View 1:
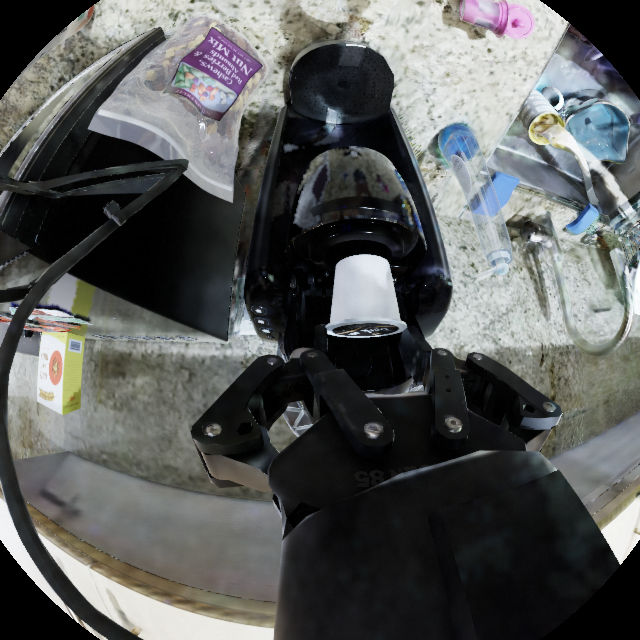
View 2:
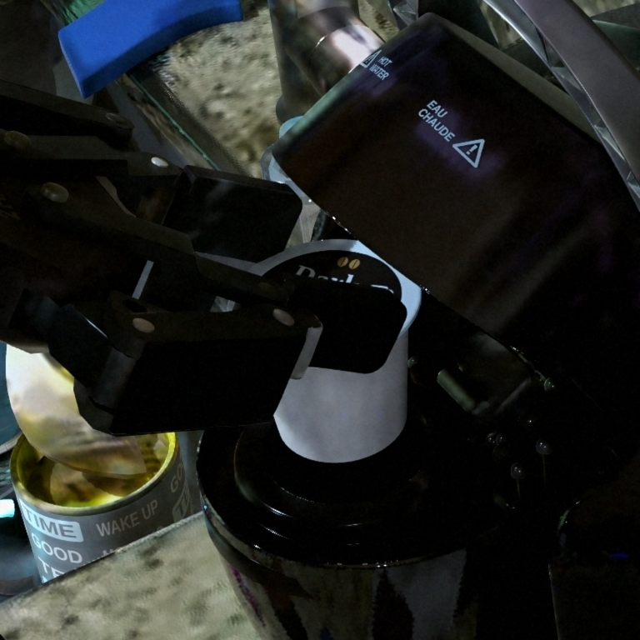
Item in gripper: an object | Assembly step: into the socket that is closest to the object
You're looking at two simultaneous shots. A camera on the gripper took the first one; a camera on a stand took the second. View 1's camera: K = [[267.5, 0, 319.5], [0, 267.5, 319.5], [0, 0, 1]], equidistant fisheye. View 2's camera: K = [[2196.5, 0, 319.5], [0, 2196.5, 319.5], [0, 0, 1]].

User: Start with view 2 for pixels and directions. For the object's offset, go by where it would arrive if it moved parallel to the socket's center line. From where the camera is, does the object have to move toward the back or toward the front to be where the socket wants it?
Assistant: front
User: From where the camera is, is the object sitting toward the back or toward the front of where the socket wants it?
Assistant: back
